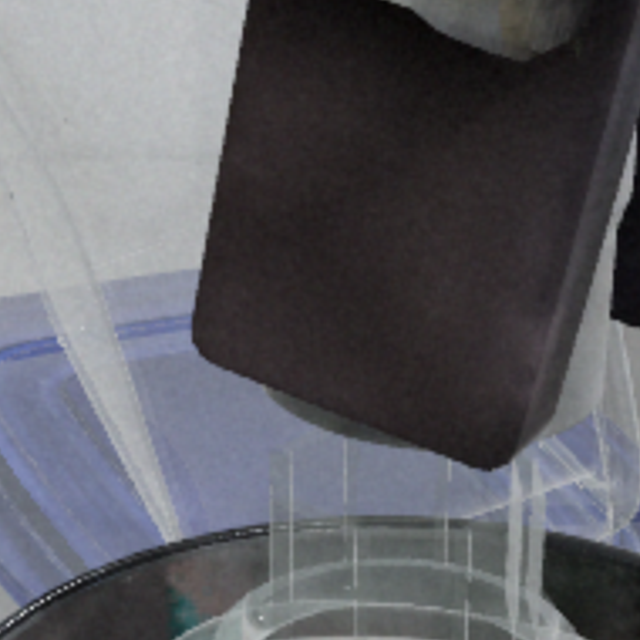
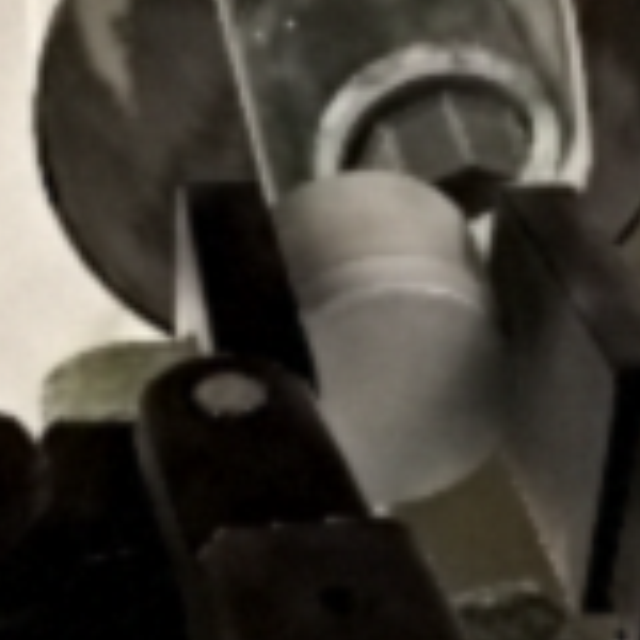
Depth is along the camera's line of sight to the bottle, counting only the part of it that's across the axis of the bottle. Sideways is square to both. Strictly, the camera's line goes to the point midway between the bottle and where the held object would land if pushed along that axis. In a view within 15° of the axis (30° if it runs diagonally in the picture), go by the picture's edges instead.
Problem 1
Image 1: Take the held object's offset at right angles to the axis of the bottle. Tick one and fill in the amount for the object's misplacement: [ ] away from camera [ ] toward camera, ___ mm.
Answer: Away from camera, 11.0 mm

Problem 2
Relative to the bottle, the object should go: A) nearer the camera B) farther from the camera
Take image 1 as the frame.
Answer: A

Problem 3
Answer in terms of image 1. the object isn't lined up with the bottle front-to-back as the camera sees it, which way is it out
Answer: back, away from the camera

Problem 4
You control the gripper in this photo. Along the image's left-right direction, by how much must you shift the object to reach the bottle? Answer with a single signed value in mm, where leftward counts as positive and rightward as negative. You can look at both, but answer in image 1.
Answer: +1.2 mm

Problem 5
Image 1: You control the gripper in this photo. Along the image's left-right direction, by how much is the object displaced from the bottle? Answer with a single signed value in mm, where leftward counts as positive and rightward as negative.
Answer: -1.2 mm

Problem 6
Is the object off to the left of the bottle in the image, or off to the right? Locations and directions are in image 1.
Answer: It's off to the right.

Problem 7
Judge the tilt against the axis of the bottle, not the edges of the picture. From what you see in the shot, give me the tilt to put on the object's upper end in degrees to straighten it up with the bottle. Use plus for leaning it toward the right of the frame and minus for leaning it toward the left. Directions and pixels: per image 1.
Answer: -2°
